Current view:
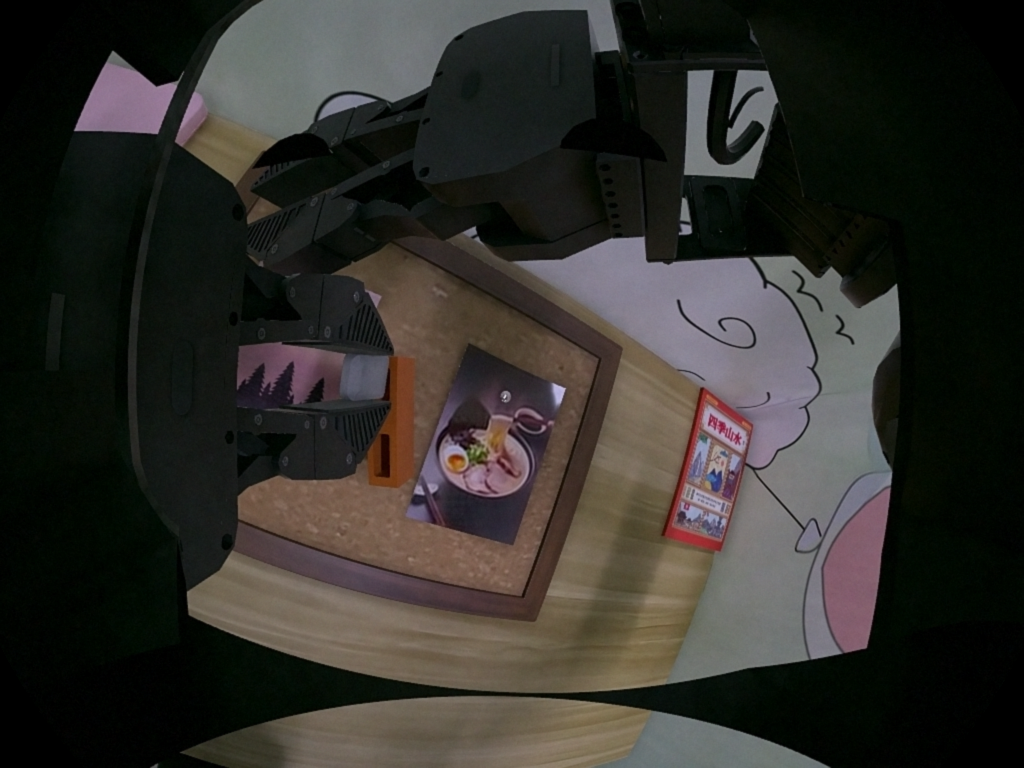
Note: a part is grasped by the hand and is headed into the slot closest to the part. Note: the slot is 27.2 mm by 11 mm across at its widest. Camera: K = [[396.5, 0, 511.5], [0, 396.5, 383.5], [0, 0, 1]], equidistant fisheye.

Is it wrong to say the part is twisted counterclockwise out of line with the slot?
Yes

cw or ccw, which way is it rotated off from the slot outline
cw

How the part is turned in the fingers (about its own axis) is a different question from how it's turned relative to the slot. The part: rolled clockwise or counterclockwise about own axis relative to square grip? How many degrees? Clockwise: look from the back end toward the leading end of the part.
Clockwise, 7°

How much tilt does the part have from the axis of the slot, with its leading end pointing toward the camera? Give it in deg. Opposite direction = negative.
-1

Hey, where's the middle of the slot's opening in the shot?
(381, 390)

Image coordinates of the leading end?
(380, 375)

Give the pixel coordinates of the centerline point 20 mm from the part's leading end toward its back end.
(366, 376)

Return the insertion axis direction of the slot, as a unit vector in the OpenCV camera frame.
[0.08, -0.02, 1.00]

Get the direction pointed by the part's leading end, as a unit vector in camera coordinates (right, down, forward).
[0.06, -0.03, 1.00]

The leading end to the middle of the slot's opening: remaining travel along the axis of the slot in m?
0.0002 m

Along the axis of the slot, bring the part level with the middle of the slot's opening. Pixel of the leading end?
(380, 375)
